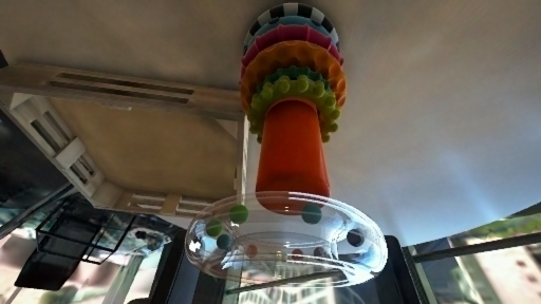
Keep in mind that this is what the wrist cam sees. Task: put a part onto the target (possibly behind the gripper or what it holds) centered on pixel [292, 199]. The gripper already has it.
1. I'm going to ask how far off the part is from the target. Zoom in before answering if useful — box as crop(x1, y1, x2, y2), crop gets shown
crop(200, 44, 460, 304)
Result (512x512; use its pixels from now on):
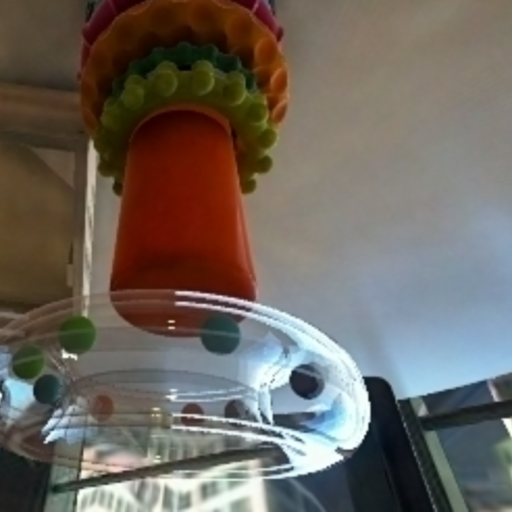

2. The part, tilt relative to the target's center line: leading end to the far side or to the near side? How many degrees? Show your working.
Leading end at [164, 357]
20 mm back along its center line: [162, 450]
If it were straight, that would be at [162, 448]
The difference has a component of 2.9 px to the far side
At about 1.41 px/mm, that's 2.9 / 1.41 = 2.1 mm
Its tail end leans asin(2.1 / 20) = 6° that way, so its leading end points to the near side
So: Near side, 6 degrees

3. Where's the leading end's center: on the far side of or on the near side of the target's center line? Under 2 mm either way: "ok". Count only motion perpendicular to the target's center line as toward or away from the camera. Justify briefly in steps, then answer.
Leading end at [164, 357], target at [182, 306]
Gap along the axis ≈ 14.5 mm
Pushed straight on, it lands at [165, 305]
Its miss has a component of 1.0 px to the near side
Scale that way ≈ 2.03 px/mm
Offset = 1.0 / 2.03 = 0.5 mm
So: ok

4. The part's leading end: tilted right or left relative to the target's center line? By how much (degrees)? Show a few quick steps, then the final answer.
Leading end at [164, 357]
20 mm back along its center line: [162, 450]
If it were straight, that would be at [162, 448]
The difference has a component of 0.6 px left
At about 4.74 px/mm, that's 0.6 / 4.74 = 0.1 mm
Its tail end leans asin(0.1 / 20) = 0° that way
So: 0 degrees
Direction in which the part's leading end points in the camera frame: [0.06, -0.78, 0.62]
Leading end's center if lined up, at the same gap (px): [183, 358]
